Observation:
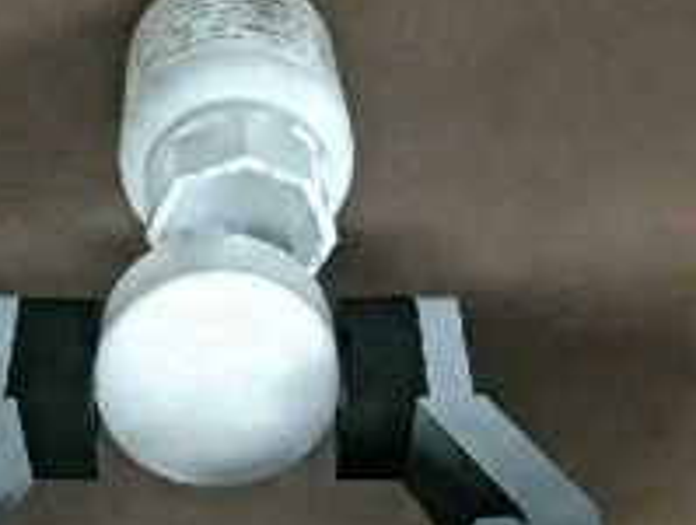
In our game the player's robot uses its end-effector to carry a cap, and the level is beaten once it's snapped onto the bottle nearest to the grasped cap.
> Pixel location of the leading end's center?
(217, 337)
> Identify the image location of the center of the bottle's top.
(242, 238)
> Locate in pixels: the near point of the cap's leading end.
(212, 231)
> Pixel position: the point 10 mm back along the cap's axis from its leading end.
(217, 372)
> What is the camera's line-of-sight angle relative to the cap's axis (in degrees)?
25.5
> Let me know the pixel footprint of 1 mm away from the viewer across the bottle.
6.4
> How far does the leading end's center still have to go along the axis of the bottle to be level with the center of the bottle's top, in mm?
6 mm
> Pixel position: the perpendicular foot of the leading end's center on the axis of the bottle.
(243, 264)
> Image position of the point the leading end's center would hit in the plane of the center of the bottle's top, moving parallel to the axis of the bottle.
(216, 309)
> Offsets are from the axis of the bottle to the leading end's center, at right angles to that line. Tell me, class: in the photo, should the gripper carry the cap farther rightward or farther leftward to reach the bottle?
It should carry it farther rightward.
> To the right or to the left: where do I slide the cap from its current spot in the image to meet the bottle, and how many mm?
To the right, 4 mm
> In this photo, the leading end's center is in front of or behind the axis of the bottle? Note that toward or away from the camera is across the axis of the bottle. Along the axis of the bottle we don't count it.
Behind
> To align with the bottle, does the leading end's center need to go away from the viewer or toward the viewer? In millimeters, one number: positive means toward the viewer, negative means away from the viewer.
11
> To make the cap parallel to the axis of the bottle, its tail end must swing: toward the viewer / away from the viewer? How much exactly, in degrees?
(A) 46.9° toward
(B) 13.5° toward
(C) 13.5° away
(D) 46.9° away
C
